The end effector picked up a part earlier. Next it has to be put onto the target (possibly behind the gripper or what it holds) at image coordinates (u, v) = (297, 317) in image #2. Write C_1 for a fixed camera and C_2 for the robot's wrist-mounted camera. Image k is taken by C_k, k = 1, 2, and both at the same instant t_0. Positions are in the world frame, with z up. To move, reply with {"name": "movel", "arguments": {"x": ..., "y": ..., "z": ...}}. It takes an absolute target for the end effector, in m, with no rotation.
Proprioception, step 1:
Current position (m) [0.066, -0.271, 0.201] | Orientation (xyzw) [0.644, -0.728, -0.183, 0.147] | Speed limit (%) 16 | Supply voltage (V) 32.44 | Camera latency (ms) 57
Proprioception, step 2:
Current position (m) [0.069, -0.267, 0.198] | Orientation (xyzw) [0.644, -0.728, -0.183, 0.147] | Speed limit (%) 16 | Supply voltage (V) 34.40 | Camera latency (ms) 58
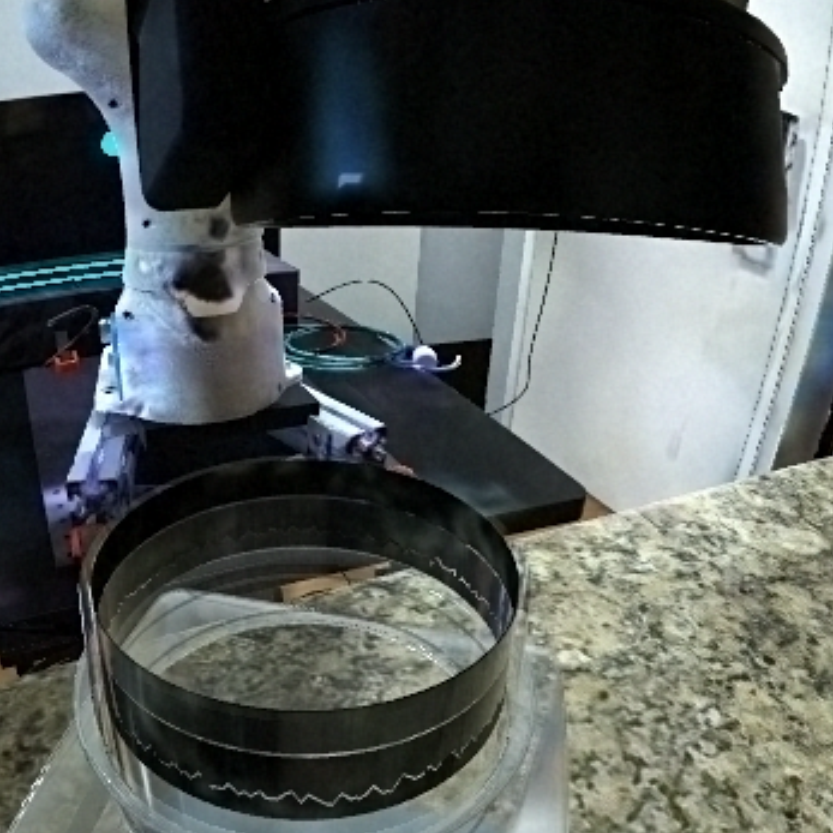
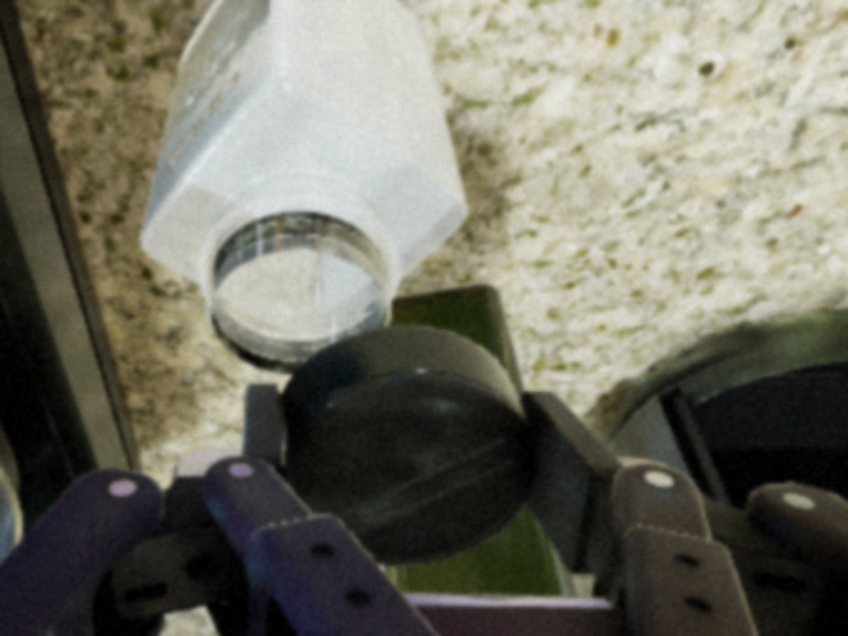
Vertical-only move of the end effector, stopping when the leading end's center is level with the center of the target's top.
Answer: {"name": "movel", "arguments": {"x": 0.069, "y": -0.267, "z": 0.163}}

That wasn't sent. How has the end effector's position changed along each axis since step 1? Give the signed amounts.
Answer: [0.003, 0.004, -0.003]

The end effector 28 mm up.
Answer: {"name": "movel", "arguments": {"x": 0.069, "y": -0.267, "z": 0.226}}
